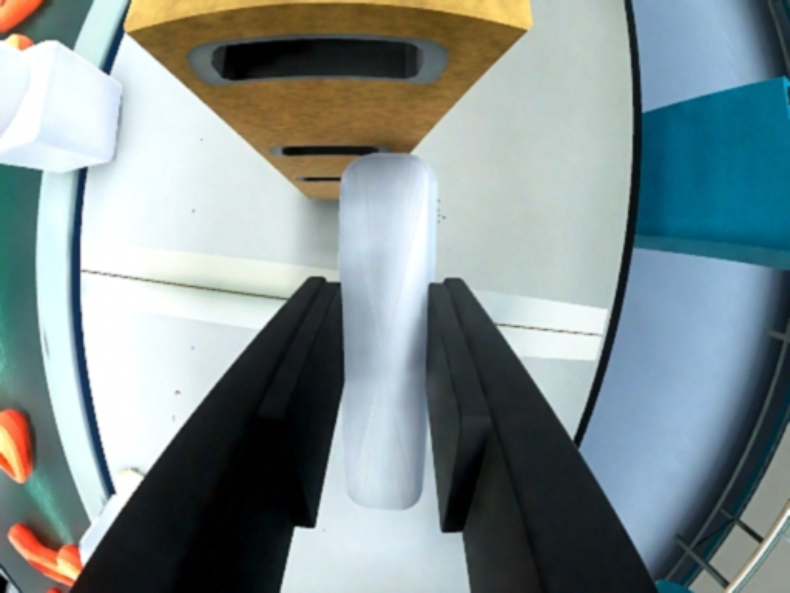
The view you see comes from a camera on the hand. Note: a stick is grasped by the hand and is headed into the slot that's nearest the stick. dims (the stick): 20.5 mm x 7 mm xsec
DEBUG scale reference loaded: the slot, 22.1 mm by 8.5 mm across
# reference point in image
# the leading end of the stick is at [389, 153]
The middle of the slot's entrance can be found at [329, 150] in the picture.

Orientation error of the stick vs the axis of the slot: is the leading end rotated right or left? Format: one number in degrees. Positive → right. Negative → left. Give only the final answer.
0
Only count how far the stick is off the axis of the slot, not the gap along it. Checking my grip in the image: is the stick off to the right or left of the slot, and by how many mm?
Right, 12.8 mm
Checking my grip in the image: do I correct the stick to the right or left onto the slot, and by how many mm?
Left, 12.8 mm
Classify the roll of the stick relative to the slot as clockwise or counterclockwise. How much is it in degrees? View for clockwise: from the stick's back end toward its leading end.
counterclockwise, 14 degrees
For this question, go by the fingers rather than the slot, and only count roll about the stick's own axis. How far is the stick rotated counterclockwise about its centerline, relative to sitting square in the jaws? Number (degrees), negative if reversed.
5
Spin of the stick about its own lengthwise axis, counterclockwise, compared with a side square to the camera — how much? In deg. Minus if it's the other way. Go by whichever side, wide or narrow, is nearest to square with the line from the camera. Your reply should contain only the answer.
7
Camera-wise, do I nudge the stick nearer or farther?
farther
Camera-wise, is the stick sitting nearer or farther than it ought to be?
nearer
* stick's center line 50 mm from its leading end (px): [385, 382]
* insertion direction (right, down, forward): [0.02, -0.98, -0.18]
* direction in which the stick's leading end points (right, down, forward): [0.02, -0.99, -0.16]
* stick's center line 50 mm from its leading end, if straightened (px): [385, 380]
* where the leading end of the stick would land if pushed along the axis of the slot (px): [389, 147]
